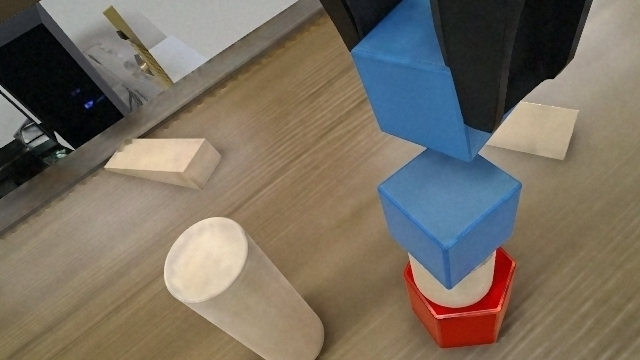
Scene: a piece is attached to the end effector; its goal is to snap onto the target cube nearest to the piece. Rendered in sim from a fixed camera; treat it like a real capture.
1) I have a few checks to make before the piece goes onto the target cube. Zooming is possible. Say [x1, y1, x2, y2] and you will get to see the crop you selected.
[250, 10, 540, 300]
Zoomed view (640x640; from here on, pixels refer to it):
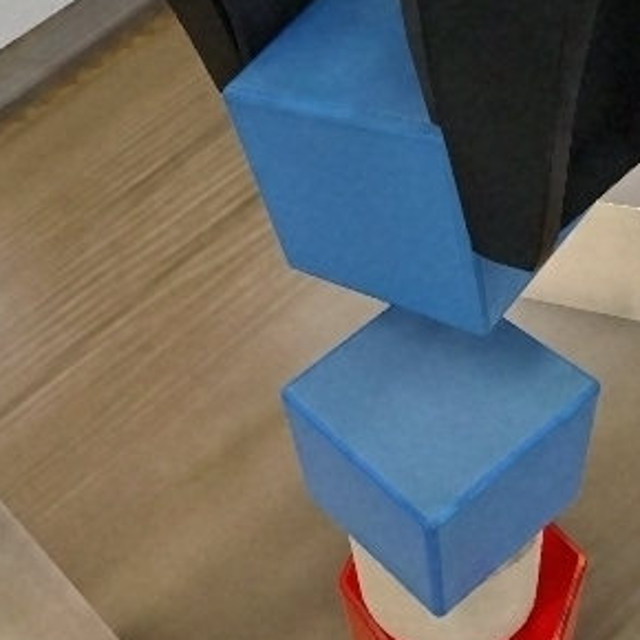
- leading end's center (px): (448, 220)
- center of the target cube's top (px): (432, 386)
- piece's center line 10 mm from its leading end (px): (436, 158)
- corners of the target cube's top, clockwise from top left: (273, 390), (435, 267), (609, 382), (430, 531)
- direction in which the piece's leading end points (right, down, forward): [0.37, 0.61, 0.70]
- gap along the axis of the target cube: 12.3 mm
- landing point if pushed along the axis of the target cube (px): (450, 285)

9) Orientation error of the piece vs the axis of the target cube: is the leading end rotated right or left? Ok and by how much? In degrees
right, 7 degrees

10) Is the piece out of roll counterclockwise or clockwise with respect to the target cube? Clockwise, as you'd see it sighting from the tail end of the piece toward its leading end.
counterclockwise

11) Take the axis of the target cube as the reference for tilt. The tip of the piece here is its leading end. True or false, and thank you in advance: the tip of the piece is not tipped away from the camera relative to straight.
True

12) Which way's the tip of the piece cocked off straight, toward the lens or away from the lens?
Toward

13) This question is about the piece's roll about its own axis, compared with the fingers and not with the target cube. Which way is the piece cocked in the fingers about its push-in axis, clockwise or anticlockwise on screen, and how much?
anticlockwise, 11°

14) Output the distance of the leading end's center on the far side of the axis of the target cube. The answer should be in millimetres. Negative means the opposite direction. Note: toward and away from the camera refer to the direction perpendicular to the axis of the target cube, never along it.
+16.8

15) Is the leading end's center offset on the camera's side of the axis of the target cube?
no
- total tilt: 8 degrees
